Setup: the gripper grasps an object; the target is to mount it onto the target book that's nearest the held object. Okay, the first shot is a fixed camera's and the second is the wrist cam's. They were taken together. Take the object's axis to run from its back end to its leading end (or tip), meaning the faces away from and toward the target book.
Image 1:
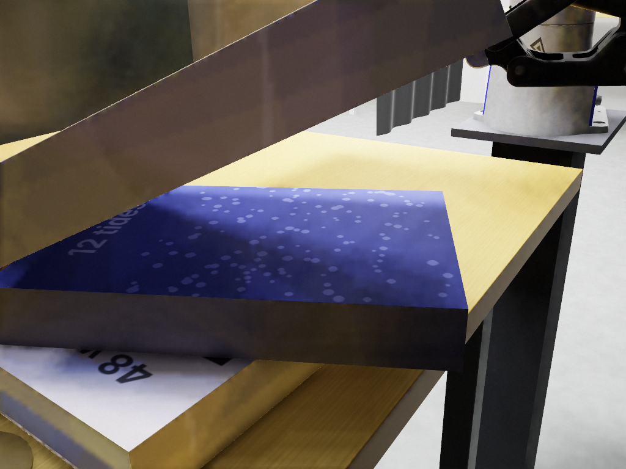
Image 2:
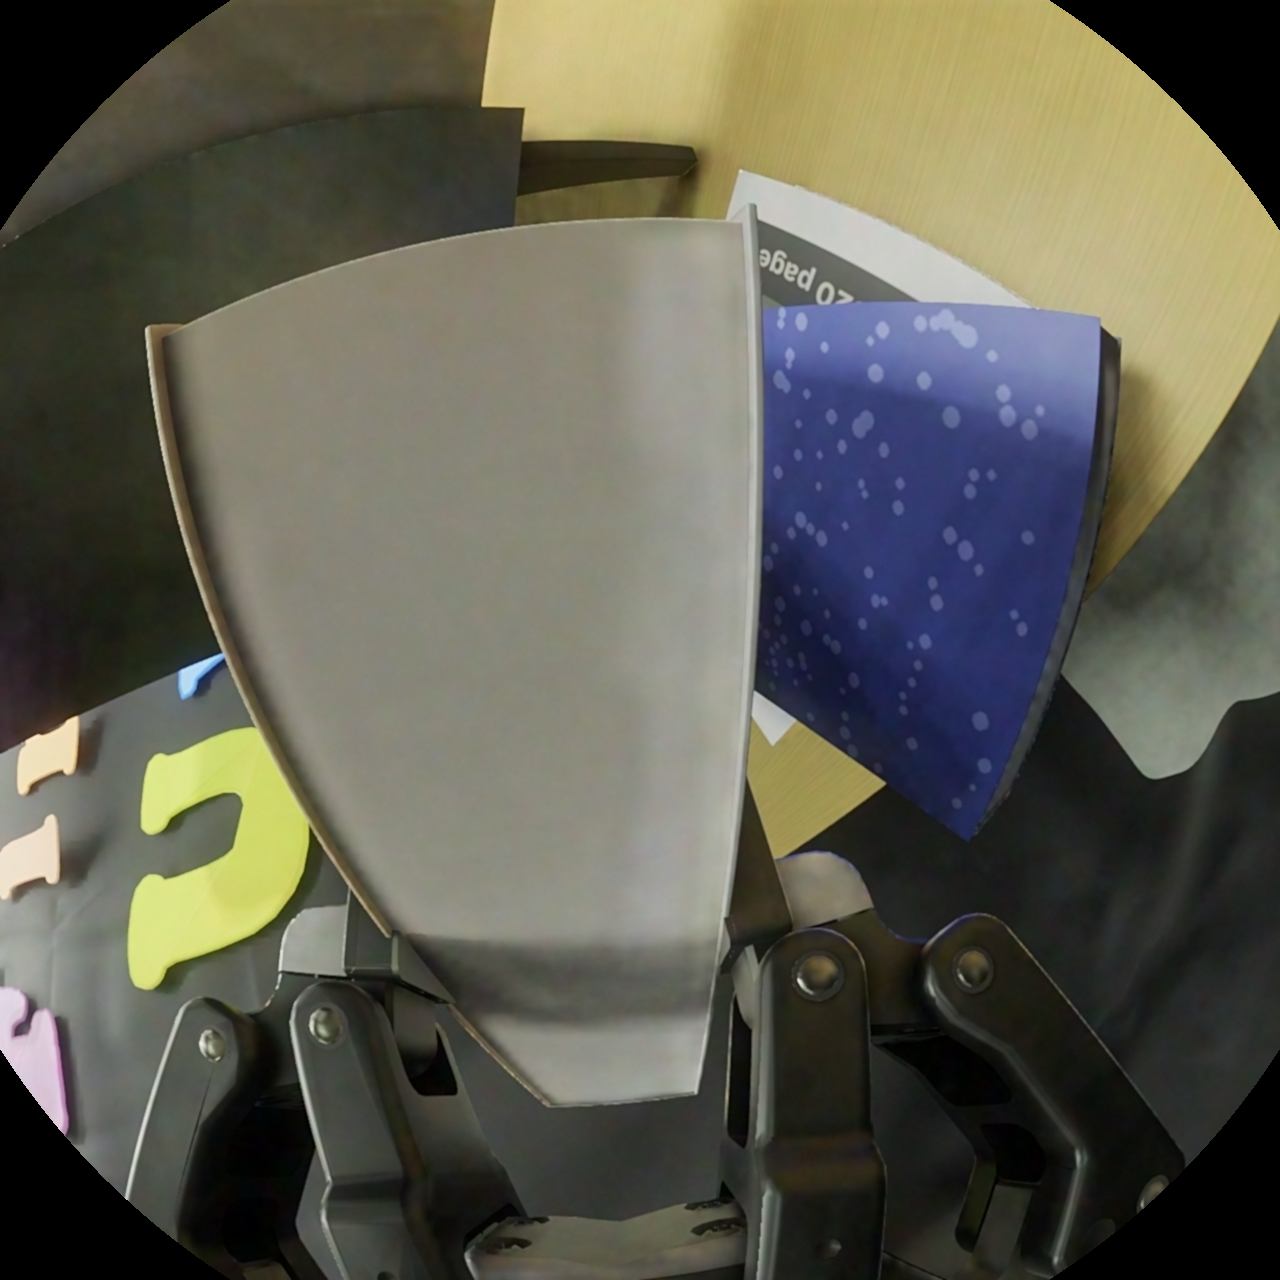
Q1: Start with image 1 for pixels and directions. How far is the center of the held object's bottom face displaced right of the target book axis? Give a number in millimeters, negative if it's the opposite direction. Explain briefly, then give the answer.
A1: Leading end at [247, 135], target book at [249, 230]
Gap along the axis ≈ 62.7 mm
Pushed straight on, it lands at [254, 240]
Its miss has a component of 4.0 px right
Scale that way ≈ 1.69 px/mm
Offset = 4.0 / 1.69 = 2.4 mm
So: 2.4
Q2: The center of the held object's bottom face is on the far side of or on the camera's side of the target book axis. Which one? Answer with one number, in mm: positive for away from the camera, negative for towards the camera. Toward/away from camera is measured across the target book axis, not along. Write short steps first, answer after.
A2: Image 1: leading end at [247, 135], target book at [249, 230]
Image 2: leading end at [630, 601], target book at [756, 520]
Let g be the gap along the axis, d the offset away from image 1's camera, and s the offset to the right in image 1
s ≈ 2.4 mm
In image 1 it looks 52.0 mm out along the axis: 0.92 g + 0.39 d = 52.0
In image 2 it looks 15.1 mm across the axis (down is positive): -0.99 d + 0.15 s = 15.1
Solving: g = 62.8 mm, d = -14.9 mm
So: -14.9
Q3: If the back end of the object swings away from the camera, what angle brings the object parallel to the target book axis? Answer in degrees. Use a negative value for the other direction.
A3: -8
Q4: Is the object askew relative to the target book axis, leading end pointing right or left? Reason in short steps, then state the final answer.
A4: Leading end at [247, 135]
30 mm back along its center line: [221, 83]
If it were straight, that would be at [243, 78]
The difference has a component of 22.6 px left
At about 1.91 px/mm, that's 22.6 / 1.91 = 11.8 mm
Its back end leans asin(11.8 / 30) = 23° that way, so its leading end points right
So: right
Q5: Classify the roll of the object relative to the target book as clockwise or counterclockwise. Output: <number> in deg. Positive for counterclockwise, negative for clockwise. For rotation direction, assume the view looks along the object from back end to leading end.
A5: 1
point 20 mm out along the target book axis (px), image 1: [247, 199]
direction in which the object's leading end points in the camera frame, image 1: [0.42, 0.86, 0.28]
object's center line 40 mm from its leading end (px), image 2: [514, 613]
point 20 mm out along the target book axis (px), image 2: [717, 531]
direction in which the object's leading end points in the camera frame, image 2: [0.99, -0.10, 0.07]
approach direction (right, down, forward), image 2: [0.86, -0.32, 0.41]
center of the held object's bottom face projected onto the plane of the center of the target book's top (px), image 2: [766, 557]
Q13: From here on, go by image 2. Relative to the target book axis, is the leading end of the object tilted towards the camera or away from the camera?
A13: towards
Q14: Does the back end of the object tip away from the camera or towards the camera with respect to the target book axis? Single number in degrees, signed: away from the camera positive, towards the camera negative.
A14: 22
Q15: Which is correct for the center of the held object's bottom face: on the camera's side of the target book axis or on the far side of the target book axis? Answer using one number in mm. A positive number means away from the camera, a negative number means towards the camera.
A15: 0.7
